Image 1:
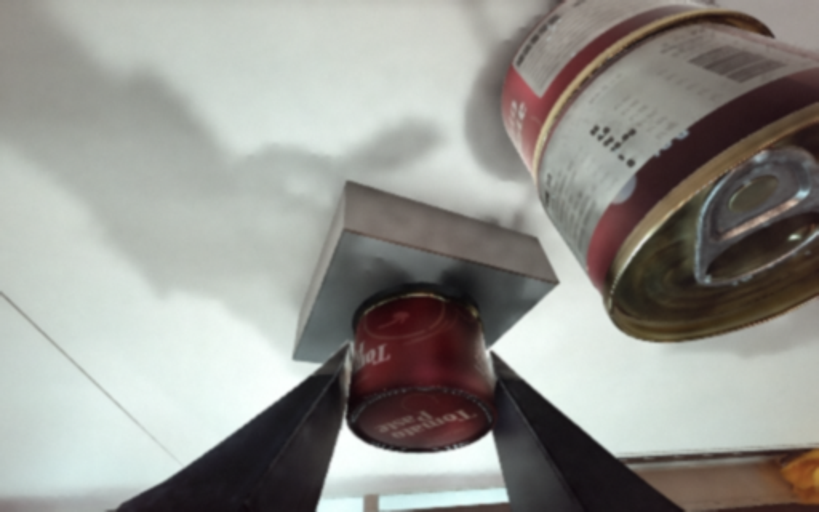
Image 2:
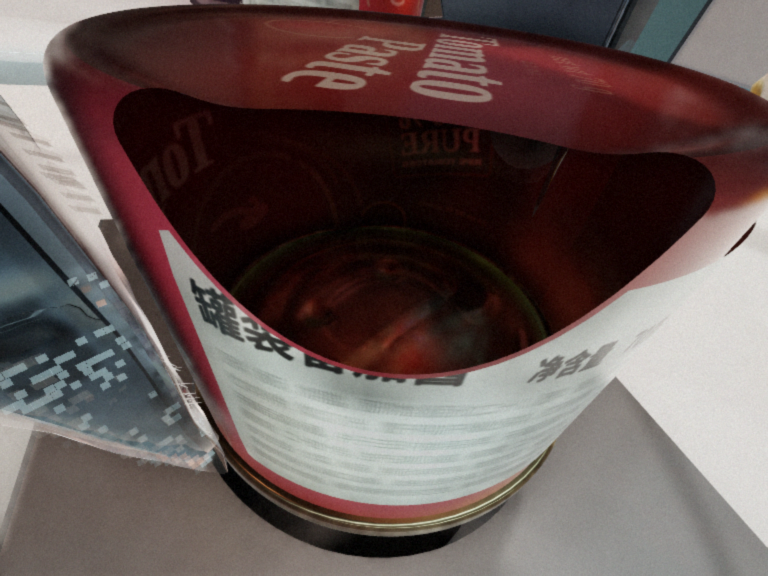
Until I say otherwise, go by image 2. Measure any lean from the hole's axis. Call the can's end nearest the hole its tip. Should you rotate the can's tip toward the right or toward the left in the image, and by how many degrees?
Toward the left, 7°
